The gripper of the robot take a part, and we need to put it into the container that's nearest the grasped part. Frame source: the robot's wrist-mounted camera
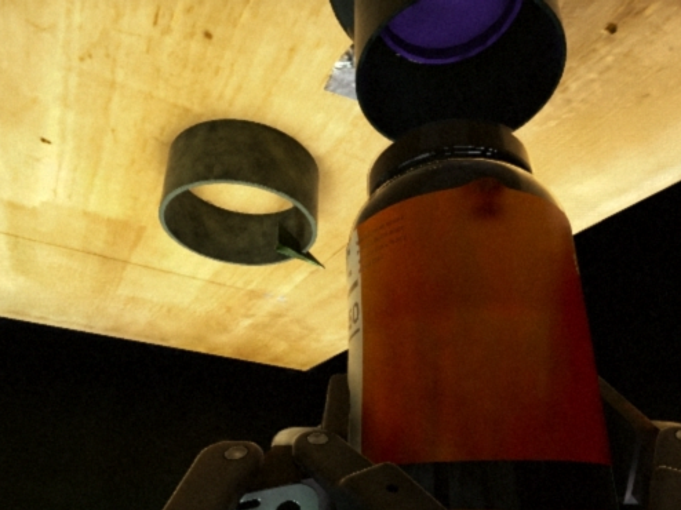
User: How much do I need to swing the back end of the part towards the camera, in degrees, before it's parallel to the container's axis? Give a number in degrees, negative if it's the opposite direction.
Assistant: 0.9
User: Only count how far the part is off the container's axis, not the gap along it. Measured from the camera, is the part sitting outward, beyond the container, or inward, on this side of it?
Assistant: Inward
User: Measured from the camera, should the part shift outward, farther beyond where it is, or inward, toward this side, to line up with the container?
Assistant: Outward
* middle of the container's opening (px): [457, 83]
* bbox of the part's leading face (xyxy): [366, 117, 532, 221]
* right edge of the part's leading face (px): [531, 164]
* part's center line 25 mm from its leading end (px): [452, 240]
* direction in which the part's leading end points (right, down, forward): [-0.01, -0.94, 0.35]
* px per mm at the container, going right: 2.7
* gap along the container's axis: 0.0480 m
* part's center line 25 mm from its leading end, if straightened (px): [451, 240]
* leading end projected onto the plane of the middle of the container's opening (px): [439, 74]
